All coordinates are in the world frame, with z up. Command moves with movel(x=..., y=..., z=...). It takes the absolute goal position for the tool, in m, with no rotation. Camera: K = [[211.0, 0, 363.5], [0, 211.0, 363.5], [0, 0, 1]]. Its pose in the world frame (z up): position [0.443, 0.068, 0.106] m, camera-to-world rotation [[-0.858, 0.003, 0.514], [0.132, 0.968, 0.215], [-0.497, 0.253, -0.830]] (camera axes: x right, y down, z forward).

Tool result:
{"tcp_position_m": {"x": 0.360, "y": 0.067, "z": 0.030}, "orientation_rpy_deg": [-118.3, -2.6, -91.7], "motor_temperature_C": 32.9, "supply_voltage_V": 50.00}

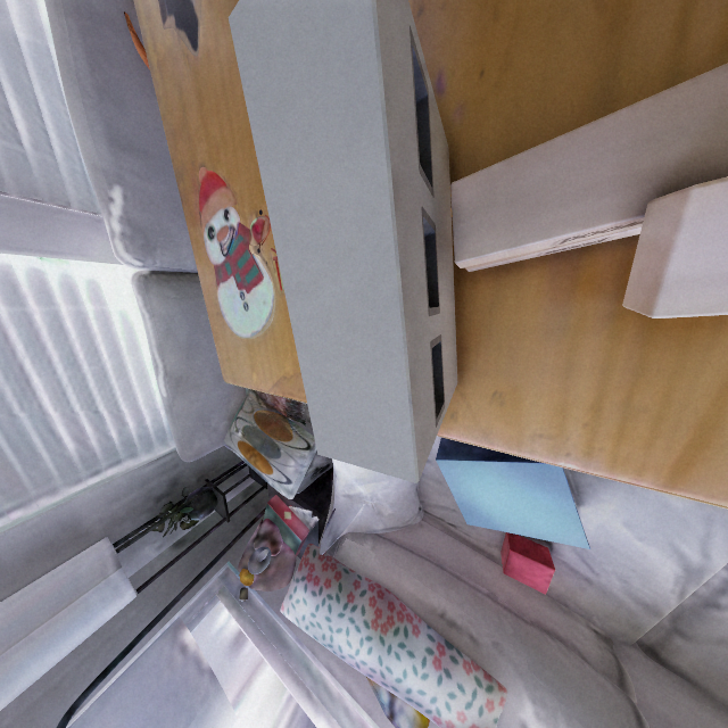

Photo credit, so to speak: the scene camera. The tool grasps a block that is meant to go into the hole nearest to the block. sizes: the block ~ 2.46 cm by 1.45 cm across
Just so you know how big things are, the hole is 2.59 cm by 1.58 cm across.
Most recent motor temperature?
32.9 C
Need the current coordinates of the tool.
{"x": 0.360, "y": 0.067, "z": 0.030}
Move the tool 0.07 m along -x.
movel(x=0.290, y=0.067, z=0.030)
